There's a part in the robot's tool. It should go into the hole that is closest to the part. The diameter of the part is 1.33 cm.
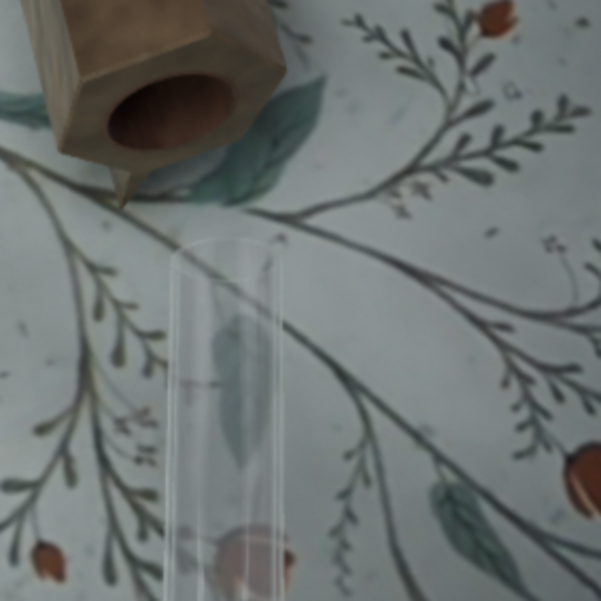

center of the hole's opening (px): (170, 114)
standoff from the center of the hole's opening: 22.0 mm
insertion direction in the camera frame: [-0.25, -0.96, 0.16]
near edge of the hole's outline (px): (160, 80)
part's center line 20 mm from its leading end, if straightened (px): (270, 419)
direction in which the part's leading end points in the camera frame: [0.02, -0.97, 0.22]
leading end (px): (226, 260)
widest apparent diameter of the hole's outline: 131 px
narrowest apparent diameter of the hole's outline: 66 px
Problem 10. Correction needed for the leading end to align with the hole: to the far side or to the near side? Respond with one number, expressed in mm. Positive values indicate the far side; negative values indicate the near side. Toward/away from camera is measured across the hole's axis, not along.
2.9
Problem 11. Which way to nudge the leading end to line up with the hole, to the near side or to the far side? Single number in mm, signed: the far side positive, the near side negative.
2.9
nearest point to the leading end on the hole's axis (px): (213, 272)
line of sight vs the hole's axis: 61 degrees
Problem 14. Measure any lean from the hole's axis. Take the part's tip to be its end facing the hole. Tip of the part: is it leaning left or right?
Right.
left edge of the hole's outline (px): (108, 134)
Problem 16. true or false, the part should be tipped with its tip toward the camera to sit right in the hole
true
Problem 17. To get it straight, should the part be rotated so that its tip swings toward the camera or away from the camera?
Toward the camera
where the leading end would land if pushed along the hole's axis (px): (181, 98)
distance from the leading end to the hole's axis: 3.5 mm
